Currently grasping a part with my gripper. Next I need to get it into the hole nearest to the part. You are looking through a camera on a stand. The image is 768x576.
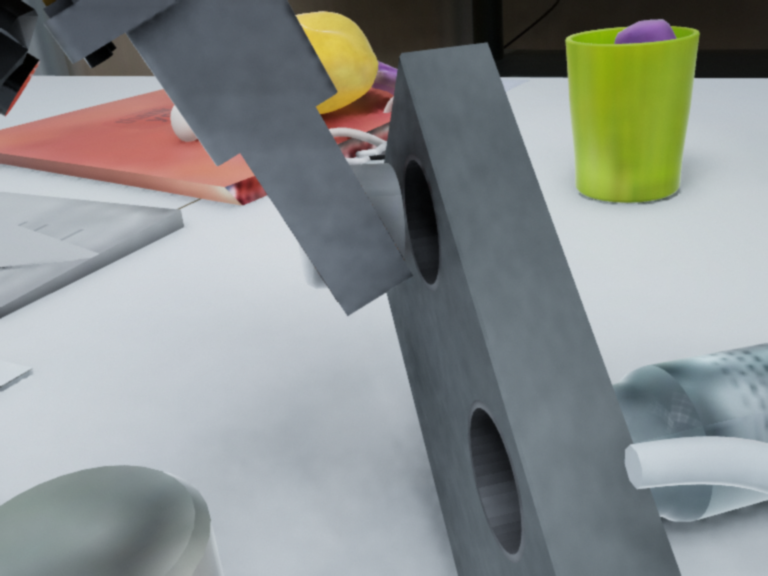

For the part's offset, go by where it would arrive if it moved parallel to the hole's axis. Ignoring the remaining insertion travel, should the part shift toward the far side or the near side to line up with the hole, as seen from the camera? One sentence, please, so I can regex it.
It should shift toward the near side.
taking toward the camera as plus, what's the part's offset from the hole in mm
-3.1 mm
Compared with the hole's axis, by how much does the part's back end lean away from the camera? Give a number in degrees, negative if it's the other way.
-3
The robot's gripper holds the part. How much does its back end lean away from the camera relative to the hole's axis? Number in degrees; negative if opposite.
-3
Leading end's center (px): x=389, y=223
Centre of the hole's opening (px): x=420, y=222
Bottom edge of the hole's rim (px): x=430, y=284
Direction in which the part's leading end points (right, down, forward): [0.97, -0.08, 0.22]
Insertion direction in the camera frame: [0.97, -0.17, 0.17]
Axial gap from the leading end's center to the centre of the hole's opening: 6.2 mm
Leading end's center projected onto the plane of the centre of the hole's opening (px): x=416, y=219
